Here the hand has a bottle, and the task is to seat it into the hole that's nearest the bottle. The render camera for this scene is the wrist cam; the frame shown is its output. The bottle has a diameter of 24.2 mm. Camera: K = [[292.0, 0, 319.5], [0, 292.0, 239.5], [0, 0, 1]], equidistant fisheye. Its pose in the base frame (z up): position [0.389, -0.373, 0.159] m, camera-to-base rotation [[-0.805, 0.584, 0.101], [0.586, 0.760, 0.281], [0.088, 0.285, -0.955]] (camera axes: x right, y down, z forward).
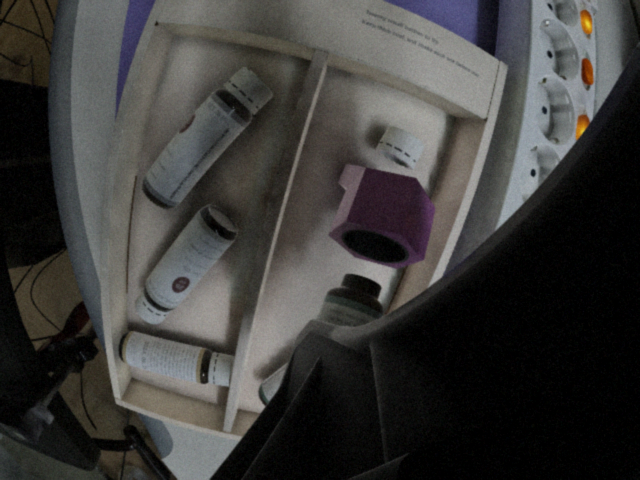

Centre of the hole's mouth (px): (374, 247)
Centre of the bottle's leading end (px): (362, 282)
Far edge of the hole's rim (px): (371, 258)
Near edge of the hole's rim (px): (378, 234)
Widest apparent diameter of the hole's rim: 64 px
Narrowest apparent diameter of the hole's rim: 24 px
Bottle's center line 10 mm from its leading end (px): (354, 305)
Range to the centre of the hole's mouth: 11.7 cm
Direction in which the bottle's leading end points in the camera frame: [0.36, -0.87, 0.34]
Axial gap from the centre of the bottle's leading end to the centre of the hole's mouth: 13.4 mm
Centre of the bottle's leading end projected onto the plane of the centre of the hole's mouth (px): (372, 252)
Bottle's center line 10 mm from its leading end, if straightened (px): (354, 305)
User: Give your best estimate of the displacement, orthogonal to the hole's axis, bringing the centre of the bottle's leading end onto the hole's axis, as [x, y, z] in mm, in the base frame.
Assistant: [-1.7, -3.2, 4.5]
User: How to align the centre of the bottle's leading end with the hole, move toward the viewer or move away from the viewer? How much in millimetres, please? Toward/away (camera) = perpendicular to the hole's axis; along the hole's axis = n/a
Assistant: 5.8 mm toward
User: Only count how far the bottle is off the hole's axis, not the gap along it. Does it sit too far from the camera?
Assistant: Yes.
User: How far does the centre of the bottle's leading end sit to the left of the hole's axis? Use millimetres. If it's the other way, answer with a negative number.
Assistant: 0.2
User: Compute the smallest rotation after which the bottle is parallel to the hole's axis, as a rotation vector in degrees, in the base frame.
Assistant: [0, 0, 1]
